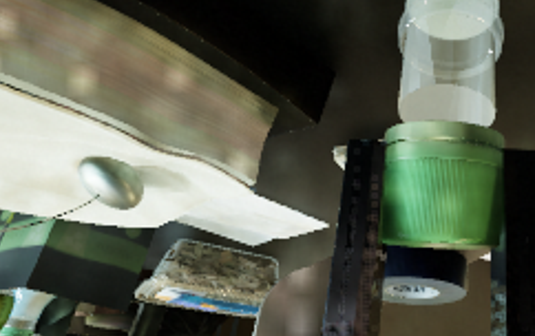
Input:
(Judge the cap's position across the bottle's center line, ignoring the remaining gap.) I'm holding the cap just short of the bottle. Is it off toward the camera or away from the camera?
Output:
It's off away from the camera.
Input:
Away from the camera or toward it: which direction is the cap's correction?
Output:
Toward the camera.
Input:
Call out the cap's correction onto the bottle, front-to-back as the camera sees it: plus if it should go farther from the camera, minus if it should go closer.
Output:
-1 mm
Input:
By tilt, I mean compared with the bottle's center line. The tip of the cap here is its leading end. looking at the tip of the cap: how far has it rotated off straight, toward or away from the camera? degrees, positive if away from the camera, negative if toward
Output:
-16°
